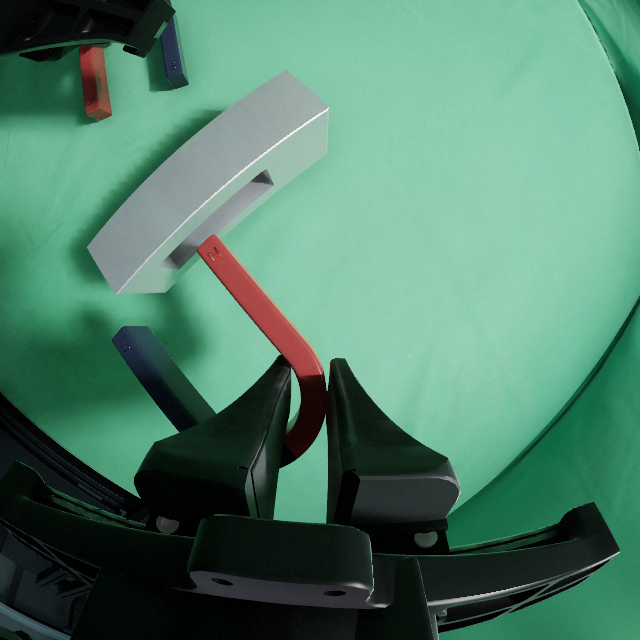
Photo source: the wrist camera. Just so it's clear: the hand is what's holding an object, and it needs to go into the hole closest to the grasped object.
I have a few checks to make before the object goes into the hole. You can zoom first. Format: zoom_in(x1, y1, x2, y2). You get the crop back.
zoom_in(0, 30, 380, 410)
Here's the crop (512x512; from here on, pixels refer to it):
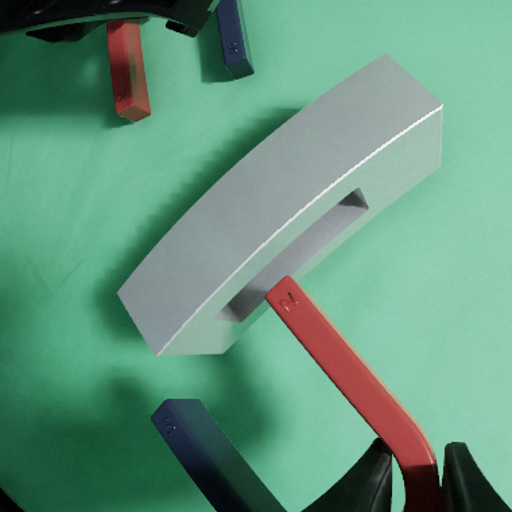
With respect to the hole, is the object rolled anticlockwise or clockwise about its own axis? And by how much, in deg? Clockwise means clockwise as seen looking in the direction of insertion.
Clockwise, 5 degrees
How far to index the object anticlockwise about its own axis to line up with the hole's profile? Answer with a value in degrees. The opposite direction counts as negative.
5
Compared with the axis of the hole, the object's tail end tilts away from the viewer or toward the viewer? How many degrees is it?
Toward, 5 degrees
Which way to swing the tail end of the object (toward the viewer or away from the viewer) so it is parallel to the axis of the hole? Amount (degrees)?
Away, 5 degrees
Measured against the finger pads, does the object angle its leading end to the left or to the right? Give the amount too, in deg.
Left, 44 degrees
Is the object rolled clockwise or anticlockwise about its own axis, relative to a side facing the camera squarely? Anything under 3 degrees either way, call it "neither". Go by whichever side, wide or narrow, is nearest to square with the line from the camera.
Anticlockwise
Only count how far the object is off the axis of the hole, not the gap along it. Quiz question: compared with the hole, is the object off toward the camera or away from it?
Toward it
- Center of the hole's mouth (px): [292, 259]
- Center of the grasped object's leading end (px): [226, 351]
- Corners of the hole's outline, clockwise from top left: [211, 319], [358, 185], [369, 209], [241, 323]
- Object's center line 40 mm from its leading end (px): [309, 457]
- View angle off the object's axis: 68 degrees
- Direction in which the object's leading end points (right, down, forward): [-0.65, -0.76, 0.01]
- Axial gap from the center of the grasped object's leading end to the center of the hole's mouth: 11.7 mm
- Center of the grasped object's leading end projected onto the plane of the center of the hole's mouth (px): [205, 321]
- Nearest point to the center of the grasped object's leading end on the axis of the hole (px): [314, 285]
